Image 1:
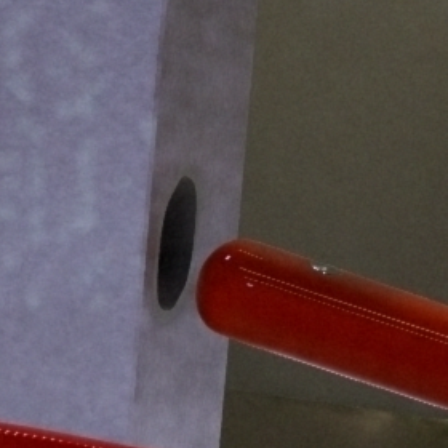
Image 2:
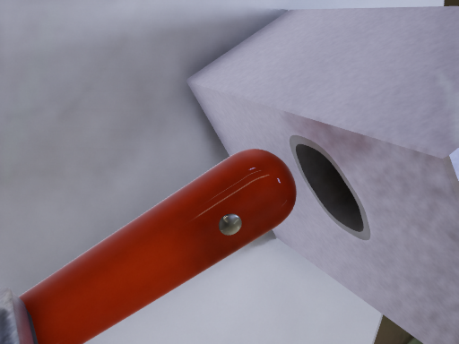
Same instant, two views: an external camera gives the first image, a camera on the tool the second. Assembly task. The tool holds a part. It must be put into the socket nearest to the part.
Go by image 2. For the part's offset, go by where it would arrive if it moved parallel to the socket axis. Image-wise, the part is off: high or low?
High

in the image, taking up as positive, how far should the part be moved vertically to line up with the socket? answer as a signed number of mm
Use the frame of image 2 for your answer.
-8.5 mm

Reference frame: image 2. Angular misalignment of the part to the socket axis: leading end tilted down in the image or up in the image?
Down

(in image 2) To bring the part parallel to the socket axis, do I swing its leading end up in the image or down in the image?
Up

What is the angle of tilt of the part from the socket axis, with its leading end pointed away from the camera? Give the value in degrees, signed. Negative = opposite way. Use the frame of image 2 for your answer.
-11

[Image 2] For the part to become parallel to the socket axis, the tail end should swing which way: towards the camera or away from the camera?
Towards

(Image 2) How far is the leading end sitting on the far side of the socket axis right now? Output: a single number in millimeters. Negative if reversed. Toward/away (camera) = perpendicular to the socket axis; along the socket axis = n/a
-2.9

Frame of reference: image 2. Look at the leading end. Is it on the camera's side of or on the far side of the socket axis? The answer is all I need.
Camera's side
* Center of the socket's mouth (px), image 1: (177, 243)
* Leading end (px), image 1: (199, 274)
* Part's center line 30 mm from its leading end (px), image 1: (404, 344)
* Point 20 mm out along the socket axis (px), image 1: (315, 261)
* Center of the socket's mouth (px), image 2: (328, 188)
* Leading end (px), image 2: (289, 169)
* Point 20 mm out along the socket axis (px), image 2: (257, 243)
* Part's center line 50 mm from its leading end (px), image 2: (89, 294)
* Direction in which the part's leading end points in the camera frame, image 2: [0.85, -0.53, 0.01]
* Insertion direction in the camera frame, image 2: [0.79, -0.58, 0.21]
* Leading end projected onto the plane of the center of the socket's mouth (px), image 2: (308, 154)
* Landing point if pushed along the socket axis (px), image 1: (162, 269)

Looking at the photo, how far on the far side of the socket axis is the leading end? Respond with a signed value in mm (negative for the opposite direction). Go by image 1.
-8.1

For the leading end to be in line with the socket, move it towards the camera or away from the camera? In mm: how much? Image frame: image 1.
Away, 8.1 mm
